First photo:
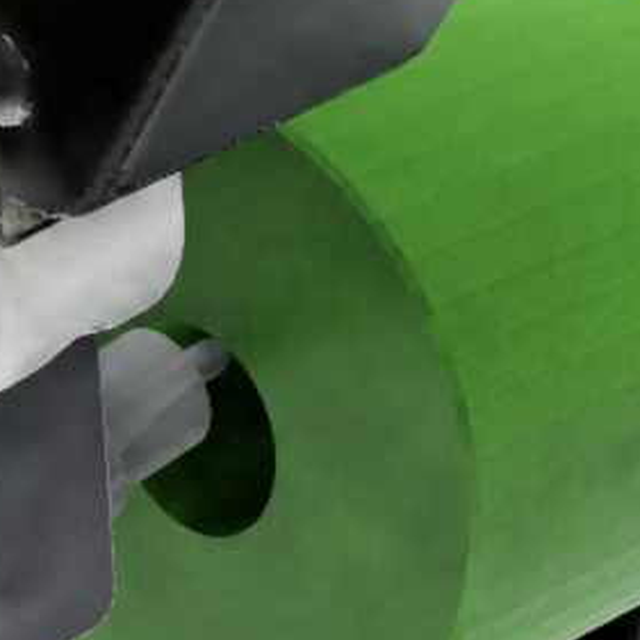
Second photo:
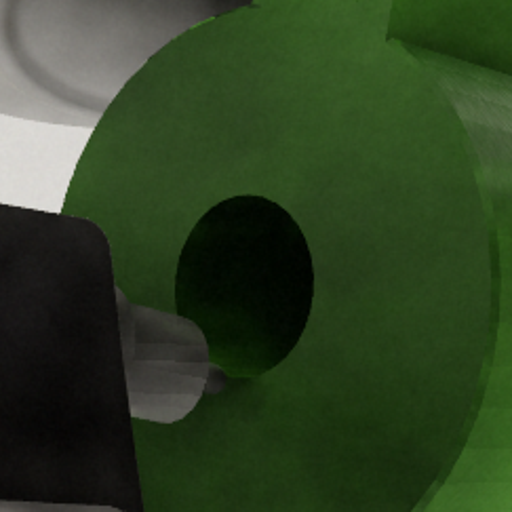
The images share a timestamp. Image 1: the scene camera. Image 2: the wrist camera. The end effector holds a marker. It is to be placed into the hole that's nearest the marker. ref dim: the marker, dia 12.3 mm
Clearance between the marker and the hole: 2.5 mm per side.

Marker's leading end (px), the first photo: (223, 348)
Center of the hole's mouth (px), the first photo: (193, 430)
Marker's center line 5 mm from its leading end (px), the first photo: (176, 378)
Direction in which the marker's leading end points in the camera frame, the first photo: [0.75, -0.48, 0.46]
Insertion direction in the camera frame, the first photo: [0.78, -0.35, 0.52]
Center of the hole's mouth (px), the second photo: (241, 285)
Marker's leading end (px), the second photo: (222, 381)
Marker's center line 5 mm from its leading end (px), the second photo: (184, 372)
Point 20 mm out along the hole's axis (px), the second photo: (89, 268)
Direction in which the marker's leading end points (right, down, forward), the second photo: [0.73, 0.30, 0.61]
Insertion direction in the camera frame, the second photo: [0.70, 0.17, 0.70]
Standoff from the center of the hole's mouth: 0.8 mm
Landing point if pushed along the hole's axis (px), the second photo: (228, 381)
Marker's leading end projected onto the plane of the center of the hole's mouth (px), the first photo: (231, 345)
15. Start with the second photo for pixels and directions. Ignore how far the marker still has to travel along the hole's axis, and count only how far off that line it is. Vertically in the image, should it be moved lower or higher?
Higher
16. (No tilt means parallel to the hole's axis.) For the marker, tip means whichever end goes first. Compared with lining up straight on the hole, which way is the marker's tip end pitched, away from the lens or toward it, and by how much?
Toward the lens, 4°
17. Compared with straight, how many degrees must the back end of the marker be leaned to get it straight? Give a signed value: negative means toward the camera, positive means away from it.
-4°
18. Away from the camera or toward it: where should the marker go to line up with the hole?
Toward it
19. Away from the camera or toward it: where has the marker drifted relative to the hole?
Away from it
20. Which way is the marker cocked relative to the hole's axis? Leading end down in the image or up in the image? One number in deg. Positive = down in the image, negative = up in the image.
+8
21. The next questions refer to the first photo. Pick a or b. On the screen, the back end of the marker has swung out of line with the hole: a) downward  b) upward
a
